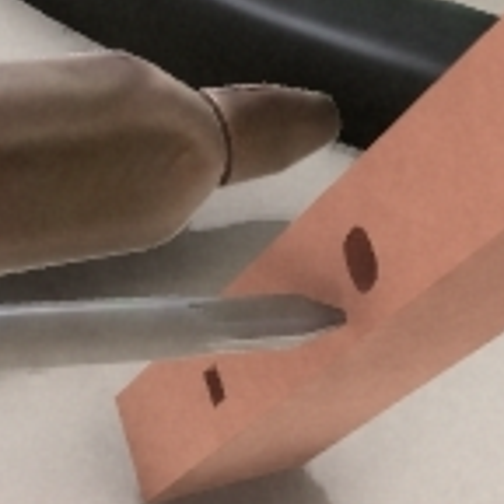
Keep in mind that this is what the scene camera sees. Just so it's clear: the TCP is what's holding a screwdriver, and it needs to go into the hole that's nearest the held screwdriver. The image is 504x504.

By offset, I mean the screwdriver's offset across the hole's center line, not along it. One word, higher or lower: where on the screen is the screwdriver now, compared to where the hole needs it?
lower
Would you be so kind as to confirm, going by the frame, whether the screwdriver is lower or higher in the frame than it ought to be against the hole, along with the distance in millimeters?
Lower, 5.2 mm
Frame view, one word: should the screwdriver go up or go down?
up
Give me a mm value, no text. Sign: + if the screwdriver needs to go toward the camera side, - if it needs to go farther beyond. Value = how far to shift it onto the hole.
3.1
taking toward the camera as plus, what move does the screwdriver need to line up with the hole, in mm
+3.1 mm
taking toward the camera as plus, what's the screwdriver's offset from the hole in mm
-3.1 mm
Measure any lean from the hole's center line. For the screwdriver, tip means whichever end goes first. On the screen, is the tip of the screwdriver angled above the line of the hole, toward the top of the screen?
No
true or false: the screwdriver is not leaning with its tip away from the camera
true
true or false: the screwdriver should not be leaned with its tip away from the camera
false
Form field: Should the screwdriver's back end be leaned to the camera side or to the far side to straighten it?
The back end should be leaned 6° to the camera side.
